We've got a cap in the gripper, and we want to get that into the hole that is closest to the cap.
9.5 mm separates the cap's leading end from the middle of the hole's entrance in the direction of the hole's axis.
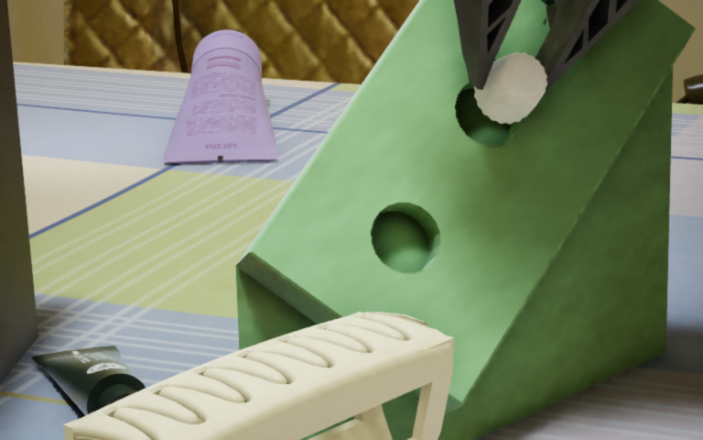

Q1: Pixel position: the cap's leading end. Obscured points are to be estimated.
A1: [503, 93]
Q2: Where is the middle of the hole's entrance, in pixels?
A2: [488, 111]
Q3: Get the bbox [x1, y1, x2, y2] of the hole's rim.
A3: [455, 78, 521, 145]
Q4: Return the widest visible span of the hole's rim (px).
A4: 71
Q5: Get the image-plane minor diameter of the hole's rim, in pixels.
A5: 63
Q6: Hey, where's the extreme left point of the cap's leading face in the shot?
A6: [473, 90]
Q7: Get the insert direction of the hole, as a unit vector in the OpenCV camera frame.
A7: [-0.28, 0.25, 0.93]
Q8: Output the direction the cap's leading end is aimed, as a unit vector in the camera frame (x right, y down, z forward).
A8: [-0.28, 0.23, 0.93]
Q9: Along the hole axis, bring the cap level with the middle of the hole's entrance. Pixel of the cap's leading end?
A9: [490, 105]
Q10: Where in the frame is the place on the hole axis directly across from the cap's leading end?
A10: [502, 99]
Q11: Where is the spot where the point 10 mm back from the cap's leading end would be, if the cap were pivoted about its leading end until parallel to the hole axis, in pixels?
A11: [518, 80]
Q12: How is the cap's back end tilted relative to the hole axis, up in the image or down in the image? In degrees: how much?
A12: 1° down
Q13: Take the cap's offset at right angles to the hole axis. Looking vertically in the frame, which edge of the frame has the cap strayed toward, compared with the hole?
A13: The top edge
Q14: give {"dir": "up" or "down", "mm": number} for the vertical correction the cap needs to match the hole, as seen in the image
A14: {"dir": "down", "mm": 2}
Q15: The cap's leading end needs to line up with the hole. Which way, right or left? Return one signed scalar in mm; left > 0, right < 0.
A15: 0
